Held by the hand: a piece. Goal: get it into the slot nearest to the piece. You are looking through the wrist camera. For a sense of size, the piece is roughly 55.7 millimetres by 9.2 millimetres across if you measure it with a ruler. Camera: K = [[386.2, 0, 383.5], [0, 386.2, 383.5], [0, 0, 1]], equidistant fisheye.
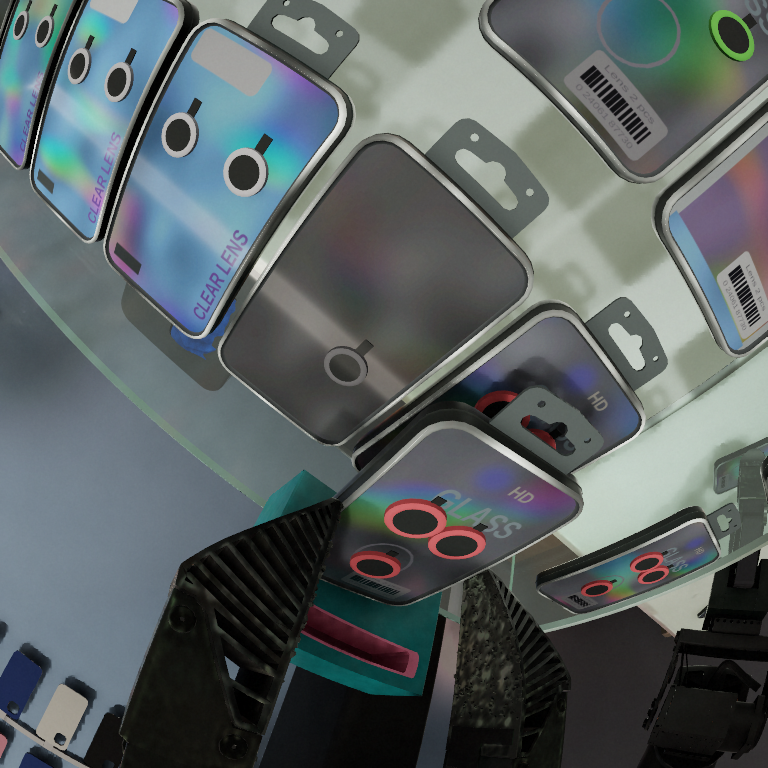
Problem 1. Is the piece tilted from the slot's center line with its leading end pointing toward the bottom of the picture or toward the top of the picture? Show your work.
Leading end at x=342, y=579
50 mm back along its center line: x=423, y=531
If it were straight, that would be at x=435, y=548
The difference has a component of 18.7 px toward the top of the picture
At about 3.22 px/mm, that's 18.7 / 3.22 = 5.8 mm
Its tail end leans asin(5.8 / 50) = 7° that way, so its leading end points toward the bottom of the picture
So: down

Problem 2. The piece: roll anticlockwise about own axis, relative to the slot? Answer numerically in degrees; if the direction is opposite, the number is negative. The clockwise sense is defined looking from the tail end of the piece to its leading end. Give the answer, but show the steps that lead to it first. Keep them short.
Across its leading end, its midline runs from x=288, y=556 to x=392, y=598
Matched to the slot, that would run from x=290, y=551 to x=391, y=602
So it's rolled about 5° anticlockwise
So: 5

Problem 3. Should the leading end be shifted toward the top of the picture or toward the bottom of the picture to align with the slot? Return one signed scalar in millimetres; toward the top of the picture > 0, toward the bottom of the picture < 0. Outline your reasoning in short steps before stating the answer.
Leading end at x=342, y=579, slot at x=354, y=641
Gap along the axis ≈ 3.7 mm
Pushed straight in, it lands at x=337, y=581
Its miss has a component of 62.6 px toward the top of the picture
Scale that way ≈ 2.44 px/mm
Offset = 62.6 / 2.44 = 25.7 mm
So: -25.7

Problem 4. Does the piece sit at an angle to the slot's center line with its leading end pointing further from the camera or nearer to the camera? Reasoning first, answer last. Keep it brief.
Leading end at x=342, y=579
50 mm back along its center line: x=423, y=531
If it were straight, that would be at x=435, y=548
The difference has a component of 6.0 px nearer to the camera
At about 2.23 px/mm, that's 6.0 / 2.23 = 2.7 mm
Its tail end leans asin(2.7 / 50) = 3° that way, so its leading end points further from the camera
So: further
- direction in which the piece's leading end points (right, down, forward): [-0.56, 0.64, 0.53]
